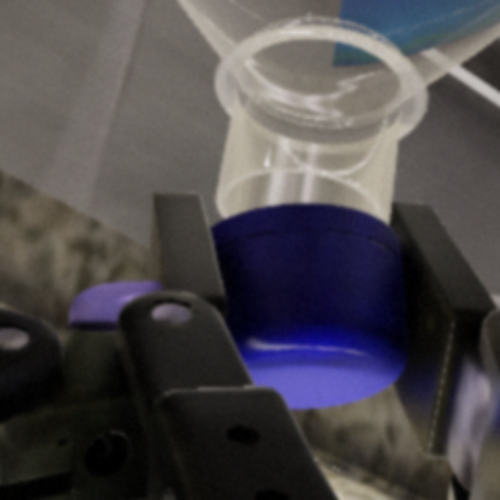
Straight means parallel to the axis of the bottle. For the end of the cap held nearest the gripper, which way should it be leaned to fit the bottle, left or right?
left
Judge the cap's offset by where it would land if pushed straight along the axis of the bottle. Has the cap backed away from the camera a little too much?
Yes
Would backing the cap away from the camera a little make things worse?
Yes
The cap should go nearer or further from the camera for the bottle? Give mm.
Nearer, 3.4 mm.
